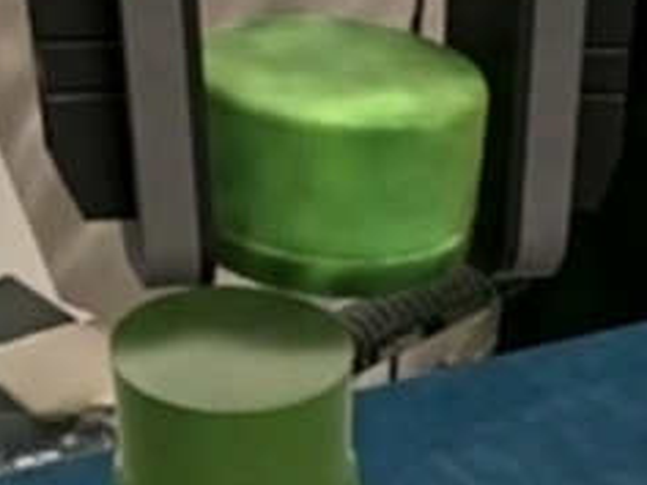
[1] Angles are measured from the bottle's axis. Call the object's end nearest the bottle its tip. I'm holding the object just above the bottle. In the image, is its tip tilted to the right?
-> No
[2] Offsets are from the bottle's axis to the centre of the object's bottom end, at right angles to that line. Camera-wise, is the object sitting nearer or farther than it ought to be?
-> farther
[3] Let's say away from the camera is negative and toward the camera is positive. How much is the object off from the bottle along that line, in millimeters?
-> -10.3 mm
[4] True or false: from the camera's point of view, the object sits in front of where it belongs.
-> False
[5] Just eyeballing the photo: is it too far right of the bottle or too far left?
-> It's too far right.
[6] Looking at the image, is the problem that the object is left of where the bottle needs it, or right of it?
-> It's right of it.
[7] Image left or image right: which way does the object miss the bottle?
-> Image right
